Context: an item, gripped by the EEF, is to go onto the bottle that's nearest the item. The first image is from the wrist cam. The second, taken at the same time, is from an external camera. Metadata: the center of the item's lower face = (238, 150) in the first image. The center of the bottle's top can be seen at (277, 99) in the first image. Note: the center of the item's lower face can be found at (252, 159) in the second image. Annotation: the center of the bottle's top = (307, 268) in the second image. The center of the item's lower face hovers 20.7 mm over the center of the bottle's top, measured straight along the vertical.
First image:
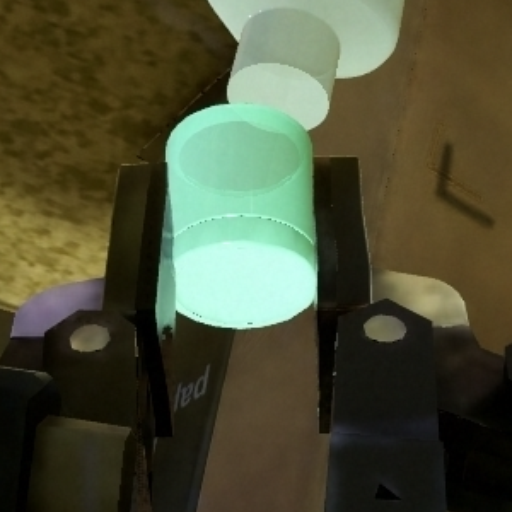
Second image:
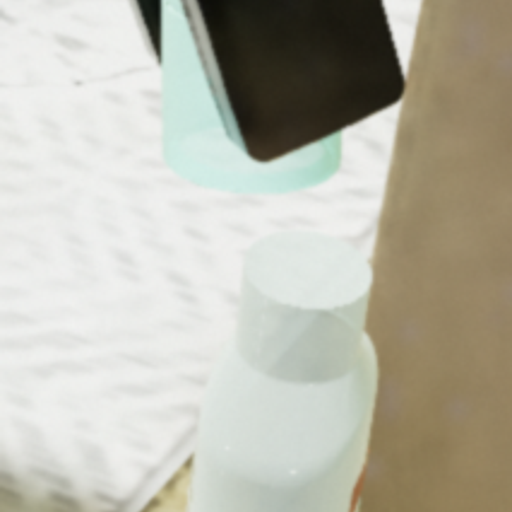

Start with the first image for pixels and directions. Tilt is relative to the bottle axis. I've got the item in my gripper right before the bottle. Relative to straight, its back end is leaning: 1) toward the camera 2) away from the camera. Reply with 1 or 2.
1
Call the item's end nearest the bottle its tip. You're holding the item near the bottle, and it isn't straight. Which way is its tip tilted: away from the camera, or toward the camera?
away
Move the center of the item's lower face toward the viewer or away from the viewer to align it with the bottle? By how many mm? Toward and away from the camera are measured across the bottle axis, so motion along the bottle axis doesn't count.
10.1 mm away
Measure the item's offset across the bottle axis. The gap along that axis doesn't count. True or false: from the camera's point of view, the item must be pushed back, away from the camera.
True
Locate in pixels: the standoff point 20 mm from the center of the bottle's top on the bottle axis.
(255, 190)
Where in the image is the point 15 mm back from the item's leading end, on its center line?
(239, 228)
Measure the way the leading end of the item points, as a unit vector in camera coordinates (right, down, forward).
[0.02, -0.80, 0.60]
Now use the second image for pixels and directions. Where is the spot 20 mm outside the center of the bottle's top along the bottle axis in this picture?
(323, 145)
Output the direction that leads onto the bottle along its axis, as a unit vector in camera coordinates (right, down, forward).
[-0.20, 0.71, 0.67]
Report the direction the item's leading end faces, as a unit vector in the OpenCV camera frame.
[-0.11, 0.84, 0.54]
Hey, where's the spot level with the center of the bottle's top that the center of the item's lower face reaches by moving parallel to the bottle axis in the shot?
(239, 289)
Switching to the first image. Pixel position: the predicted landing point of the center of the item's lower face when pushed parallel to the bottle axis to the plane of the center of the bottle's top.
(263, 53)
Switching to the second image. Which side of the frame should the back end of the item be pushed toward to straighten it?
Right
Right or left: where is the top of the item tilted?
left
